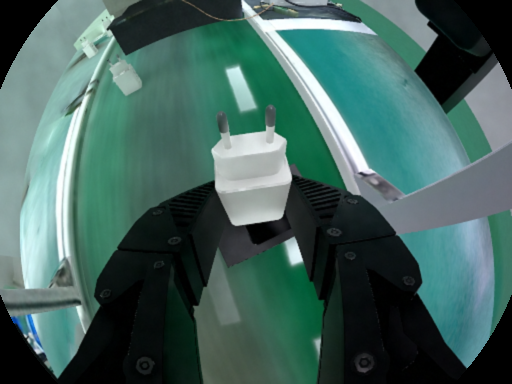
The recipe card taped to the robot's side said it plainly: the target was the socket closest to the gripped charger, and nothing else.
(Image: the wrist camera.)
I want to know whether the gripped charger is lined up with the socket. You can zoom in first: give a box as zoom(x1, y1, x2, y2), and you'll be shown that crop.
zoom(140, 90, 380, 330)
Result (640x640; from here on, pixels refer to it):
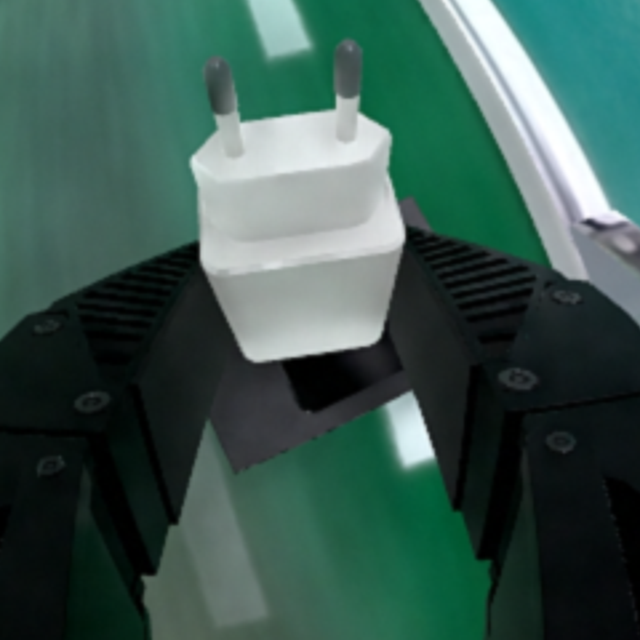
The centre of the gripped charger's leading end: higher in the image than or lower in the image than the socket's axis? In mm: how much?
6.1 mm higher
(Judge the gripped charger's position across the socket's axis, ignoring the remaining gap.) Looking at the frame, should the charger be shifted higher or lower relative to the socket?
Lower
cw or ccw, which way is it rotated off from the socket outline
cw
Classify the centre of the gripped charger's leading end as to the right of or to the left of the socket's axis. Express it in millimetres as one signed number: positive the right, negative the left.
-11.8
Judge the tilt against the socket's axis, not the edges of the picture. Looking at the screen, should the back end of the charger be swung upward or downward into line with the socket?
downward
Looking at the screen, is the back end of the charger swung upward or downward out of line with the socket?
upward
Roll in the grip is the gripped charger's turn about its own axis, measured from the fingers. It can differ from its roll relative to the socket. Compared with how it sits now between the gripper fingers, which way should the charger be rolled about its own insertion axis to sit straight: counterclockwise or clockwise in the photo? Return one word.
clockwise
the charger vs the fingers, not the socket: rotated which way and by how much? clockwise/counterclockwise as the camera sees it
counterclockwise, 6°
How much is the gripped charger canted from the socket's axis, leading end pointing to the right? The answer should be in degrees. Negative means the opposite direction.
1
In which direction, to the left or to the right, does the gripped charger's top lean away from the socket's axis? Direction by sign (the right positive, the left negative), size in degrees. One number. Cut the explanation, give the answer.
-1
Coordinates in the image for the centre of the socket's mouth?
(347, 343)
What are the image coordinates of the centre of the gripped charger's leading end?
(308, 314)
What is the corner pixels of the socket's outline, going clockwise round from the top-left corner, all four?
(261, 329), (387, 270), (431, 354), (303, 418)
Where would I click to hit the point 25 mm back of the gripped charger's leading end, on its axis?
(303, 272)
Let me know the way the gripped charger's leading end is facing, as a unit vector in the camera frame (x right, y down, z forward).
[0.04, 0.47, 0.88]
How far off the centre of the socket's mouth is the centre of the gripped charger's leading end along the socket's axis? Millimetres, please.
Can't tell exactly from nearly end-on: about 6 to 23 mm. A side view would help.
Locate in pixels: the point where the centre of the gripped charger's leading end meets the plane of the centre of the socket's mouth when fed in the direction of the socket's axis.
(309, 324)
